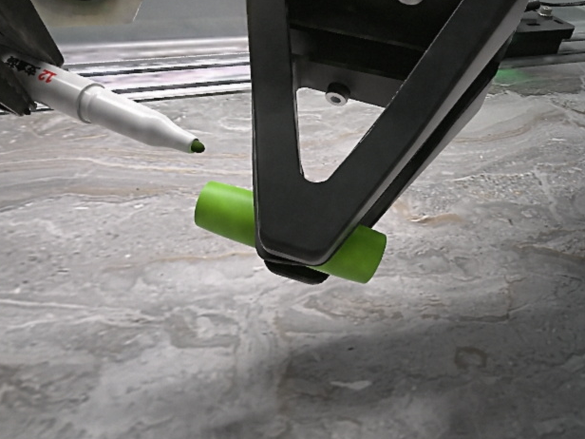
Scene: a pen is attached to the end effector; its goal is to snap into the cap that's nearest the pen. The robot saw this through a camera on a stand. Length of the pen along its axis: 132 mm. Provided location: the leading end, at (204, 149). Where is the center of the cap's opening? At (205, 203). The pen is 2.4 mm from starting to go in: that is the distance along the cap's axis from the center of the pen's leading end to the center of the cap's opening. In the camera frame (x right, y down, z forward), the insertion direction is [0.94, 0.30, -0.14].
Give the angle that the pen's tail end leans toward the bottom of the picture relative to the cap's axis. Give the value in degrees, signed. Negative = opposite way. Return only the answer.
-5
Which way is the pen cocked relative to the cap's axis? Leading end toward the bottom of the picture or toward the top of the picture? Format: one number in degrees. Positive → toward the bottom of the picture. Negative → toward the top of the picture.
+5
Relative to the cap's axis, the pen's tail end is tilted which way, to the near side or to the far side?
Far side
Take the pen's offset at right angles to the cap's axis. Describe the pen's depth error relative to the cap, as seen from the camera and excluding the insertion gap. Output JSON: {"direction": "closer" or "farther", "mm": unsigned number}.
{"direction": "closer", "mm": 4.2}
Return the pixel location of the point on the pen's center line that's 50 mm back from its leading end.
(39, 81)
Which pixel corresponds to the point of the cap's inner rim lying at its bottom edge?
(198, 223)
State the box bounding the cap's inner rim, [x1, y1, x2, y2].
[195, 183, 214, 223]
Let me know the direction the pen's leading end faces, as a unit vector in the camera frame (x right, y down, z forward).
[0.88, 0.38, -0.29]
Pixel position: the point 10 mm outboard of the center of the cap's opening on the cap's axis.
(165, 190)
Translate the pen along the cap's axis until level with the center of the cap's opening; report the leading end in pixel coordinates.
(214, 153)
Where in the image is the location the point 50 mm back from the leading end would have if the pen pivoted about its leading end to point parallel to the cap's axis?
(8, 88)
